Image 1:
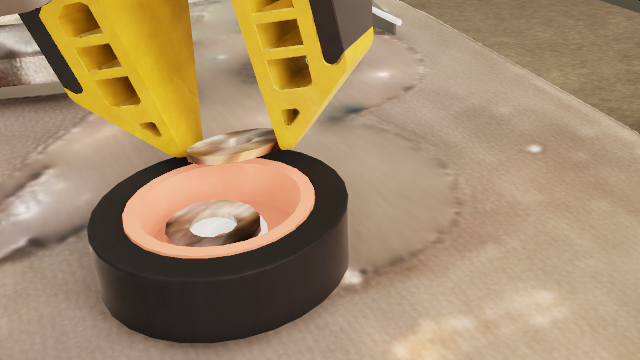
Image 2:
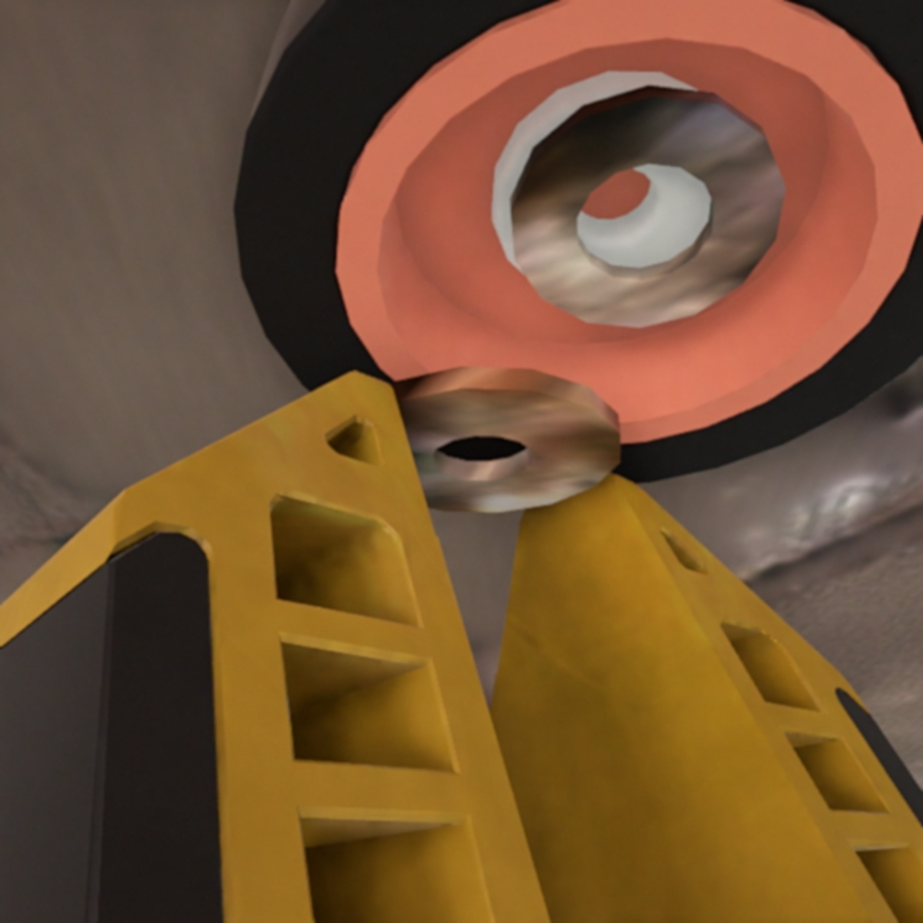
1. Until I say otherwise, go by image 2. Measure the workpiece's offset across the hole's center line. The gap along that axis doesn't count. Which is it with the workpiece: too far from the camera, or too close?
Too far from the camera, 17.3 mm.

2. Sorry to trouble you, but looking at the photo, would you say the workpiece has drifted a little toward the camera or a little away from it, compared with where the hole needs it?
away

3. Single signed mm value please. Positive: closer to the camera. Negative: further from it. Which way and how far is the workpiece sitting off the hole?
-17.3

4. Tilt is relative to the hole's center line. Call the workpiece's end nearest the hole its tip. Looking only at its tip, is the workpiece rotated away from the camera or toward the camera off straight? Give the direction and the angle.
Toward the camera, 14.5°

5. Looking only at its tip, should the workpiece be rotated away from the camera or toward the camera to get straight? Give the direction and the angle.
Away from the camera, 14.5°

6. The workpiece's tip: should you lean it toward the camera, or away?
away

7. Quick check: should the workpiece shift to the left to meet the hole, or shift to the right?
It should shift to the right.

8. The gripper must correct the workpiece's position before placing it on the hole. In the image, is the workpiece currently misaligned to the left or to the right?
To the left

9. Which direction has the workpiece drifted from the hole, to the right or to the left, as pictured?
It has drifted to the left.
